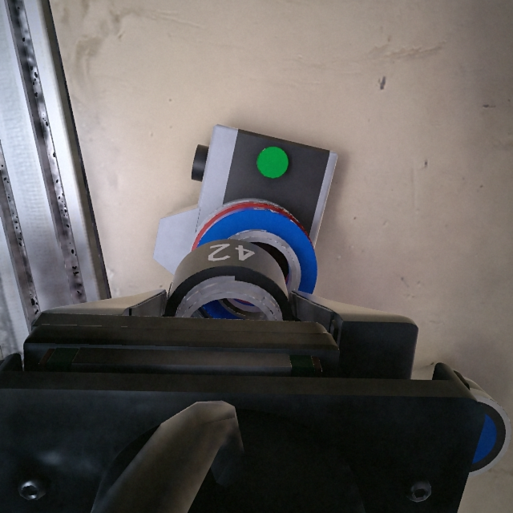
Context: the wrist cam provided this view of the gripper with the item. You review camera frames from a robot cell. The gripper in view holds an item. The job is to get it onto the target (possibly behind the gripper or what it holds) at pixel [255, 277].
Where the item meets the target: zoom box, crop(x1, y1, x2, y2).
crop(100, 170, 370, 440)
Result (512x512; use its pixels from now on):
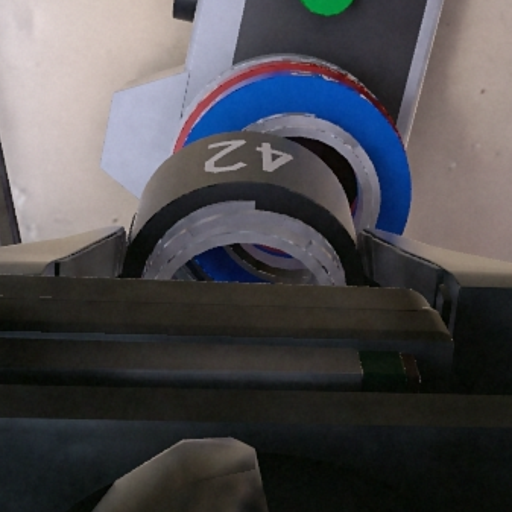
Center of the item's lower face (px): x=244, y=229
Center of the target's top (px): x=294, y=204
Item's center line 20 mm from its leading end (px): x=243, y=275
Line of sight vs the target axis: 15°
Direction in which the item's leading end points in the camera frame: [-0.05, -0.42, 0.91]
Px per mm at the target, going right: 4.2
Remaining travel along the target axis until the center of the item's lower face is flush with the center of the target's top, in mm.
Unclear when looking along the axis: roughly 0 to 13 mm. A side view would help.
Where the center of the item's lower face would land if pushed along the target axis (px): x=244, y=221
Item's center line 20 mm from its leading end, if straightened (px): x=243, y=255
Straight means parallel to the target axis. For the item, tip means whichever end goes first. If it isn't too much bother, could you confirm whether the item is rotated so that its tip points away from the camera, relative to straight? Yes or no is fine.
No
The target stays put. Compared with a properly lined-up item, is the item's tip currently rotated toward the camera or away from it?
The tip is rotated 13° toward the camera.
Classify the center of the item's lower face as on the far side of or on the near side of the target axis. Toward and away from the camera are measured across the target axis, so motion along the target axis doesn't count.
Far side
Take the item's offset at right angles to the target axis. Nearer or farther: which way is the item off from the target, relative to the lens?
Farther
